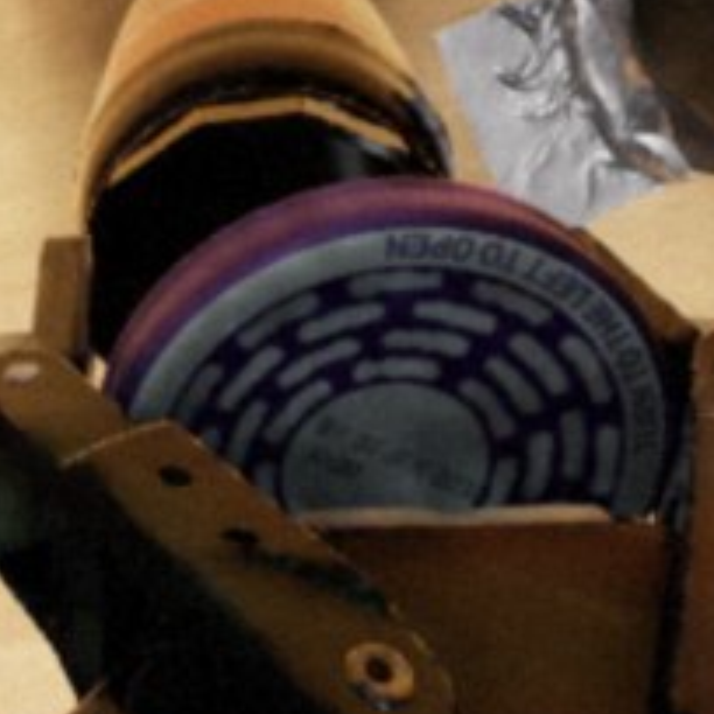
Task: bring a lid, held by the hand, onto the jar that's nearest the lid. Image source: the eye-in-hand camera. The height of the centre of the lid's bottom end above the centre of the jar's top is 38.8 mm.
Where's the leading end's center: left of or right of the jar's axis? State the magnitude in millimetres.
right, 10 mm
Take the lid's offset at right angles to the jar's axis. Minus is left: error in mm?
10 mm
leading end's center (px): x=368, y=434
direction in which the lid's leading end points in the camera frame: [-0.01, -0.41, 0.91]
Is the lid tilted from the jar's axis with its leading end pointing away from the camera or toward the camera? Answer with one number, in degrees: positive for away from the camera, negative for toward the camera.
1
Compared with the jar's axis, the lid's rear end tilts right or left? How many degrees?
right, 7°
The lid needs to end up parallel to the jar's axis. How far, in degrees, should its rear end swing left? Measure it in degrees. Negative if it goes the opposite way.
7
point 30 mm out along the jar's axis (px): x=279, y=401
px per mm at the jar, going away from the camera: 5.6
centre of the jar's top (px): x=269, y=293
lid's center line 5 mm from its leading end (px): x=378, y=458
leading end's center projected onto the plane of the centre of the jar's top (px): x=336, y=285
